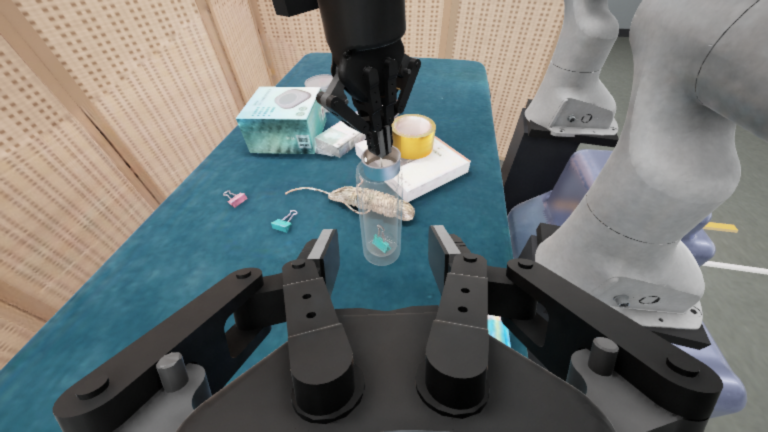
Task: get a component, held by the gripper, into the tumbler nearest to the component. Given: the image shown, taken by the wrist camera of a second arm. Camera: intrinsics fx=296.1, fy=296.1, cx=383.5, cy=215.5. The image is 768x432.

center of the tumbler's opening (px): (379, 168)
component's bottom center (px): (382, 169)
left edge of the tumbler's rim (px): (358, 169)
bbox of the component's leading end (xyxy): [364, 158, 400, 181]
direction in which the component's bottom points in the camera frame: [0.07, 0.68, 0.73]
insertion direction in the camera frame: [0.02, 0.68, 0.74]
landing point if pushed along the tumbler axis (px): (382, 171)

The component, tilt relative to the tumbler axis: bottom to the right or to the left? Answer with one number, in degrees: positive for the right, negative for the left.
3

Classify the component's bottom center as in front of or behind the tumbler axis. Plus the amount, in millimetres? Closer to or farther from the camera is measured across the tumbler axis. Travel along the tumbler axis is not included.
4.7 mm in front
